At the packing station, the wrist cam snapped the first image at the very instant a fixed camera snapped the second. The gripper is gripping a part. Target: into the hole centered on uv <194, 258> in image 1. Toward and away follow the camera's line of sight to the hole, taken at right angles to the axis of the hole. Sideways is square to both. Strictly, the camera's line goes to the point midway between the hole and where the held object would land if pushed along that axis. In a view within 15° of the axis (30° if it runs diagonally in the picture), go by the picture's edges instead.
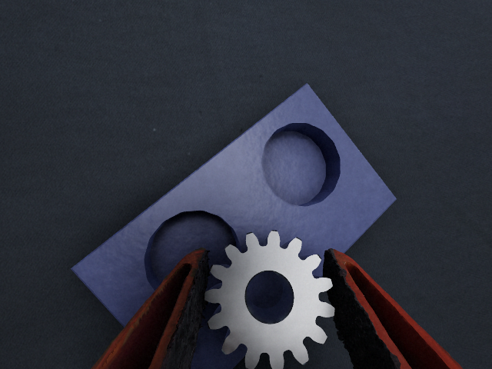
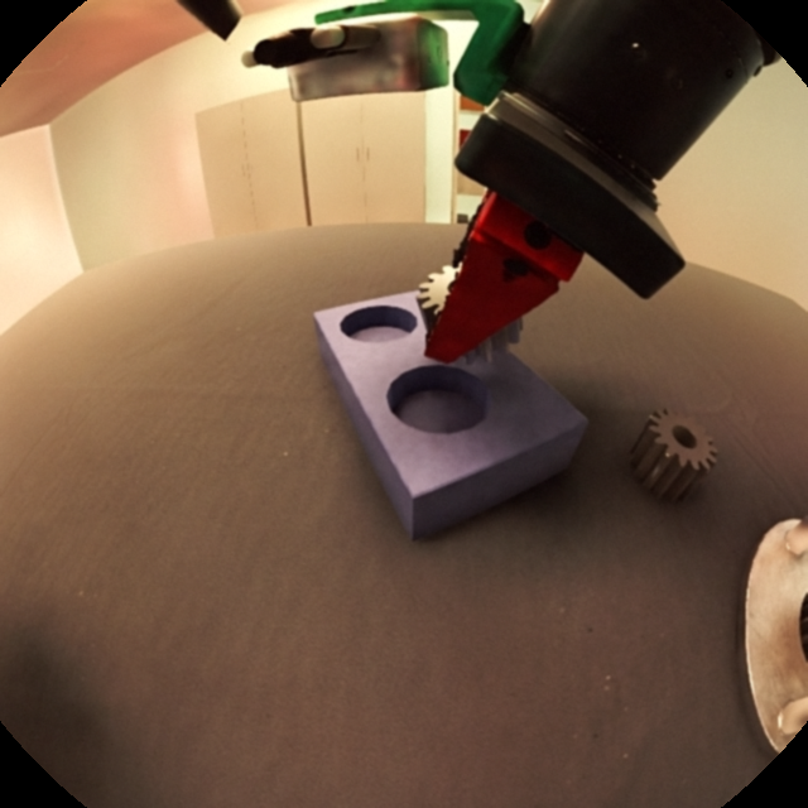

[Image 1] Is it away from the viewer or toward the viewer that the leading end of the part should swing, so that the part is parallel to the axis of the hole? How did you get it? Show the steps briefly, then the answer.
If it were straight, the part would be seen about 24° from end-on
It's seen about 6° from end-on
Its back end leans 24 - 6 = 18° toward the viewer, so its leading end points away from the viewer
Answer: toward
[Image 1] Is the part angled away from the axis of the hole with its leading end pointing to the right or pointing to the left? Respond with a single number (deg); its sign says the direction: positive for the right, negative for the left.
+5
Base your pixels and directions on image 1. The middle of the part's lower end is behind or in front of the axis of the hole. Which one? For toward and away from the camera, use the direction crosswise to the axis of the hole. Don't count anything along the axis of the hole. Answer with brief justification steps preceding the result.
Image 1: leading end at (264, 288), hole at (194, 258)
Image 2: leading end at (475, 332), hole at (439, 395)
Let g be the gap along the axis, d the offset away from image 1's camera, and s the offset to the right in image 1
s ≈ 21.2 mm
In image 1 it looks 13.5 mm out along the axis: 0.2 g + 0.88 d - 0.42 s = 13.5
In image 2 it looks 29.5 mm out along the axis: 0.77 g + 0.19 d + 0.61 s = 29.5
Solving: g = 16.1 mm, d = 21.8 mm
Answer: behind
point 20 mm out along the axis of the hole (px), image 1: (194, 269)
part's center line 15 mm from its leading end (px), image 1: (267, 292)
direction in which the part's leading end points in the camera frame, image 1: [0.01, 0.30, 0.95]
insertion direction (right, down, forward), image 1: [-0.20, 0.08, 0.98]
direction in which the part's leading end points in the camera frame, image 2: [0.28, 0.62, 0.73]
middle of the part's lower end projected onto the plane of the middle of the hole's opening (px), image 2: (472, 361)
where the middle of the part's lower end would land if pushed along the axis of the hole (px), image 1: (255, 277)
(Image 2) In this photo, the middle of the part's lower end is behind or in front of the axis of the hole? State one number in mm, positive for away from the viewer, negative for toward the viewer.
+27.4
